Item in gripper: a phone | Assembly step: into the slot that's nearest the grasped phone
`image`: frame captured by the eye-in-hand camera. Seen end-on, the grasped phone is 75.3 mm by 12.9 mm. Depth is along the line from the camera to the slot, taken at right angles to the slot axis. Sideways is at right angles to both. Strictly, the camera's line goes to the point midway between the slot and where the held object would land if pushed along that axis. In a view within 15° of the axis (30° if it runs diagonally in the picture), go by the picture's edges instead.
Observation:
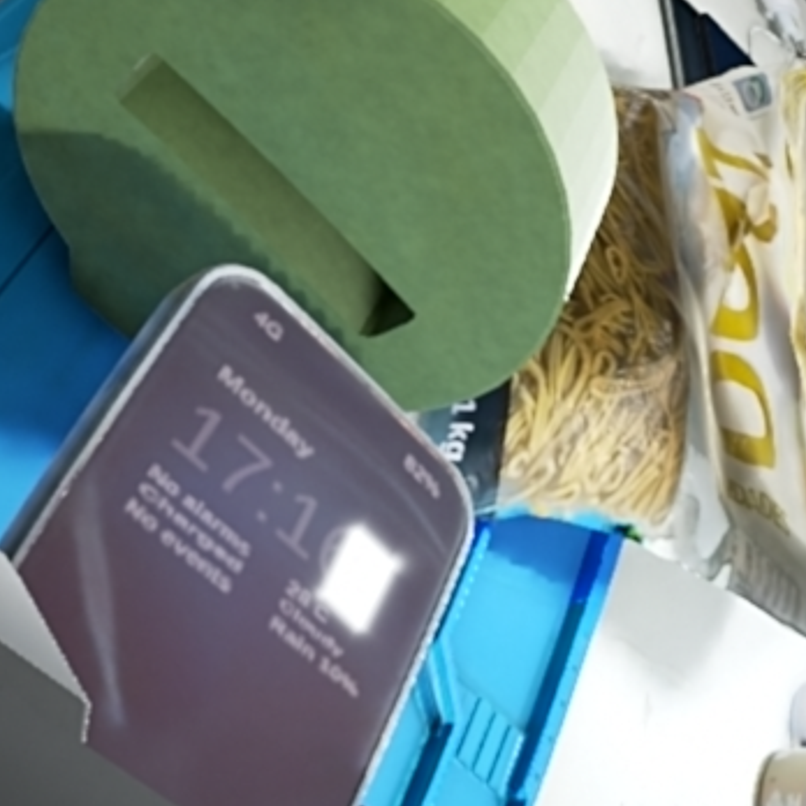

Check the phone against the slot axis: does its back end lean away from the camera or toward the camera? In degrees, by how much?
Toward, 1°
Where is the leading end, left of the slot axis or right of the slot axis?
Right
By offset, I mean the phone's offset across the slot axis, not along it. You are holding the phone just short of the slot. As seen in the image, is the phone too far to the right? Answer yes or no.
Yes
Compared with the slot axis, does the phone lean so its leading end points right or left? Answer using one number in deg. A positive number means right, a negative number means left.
-1
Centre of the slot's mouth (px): x=267, y=202
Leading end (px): x=349, y=382
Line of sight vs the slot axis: 46°
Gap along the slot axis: 32.7 mm
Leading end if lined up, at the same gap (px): x=194, y=297
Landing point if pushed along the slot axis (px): x=409, y=278
